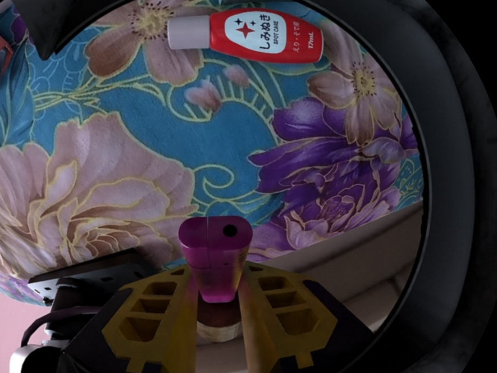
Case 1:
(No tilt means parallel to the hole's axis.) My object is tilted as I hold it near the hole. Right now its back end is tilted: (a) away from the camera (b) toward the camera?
b
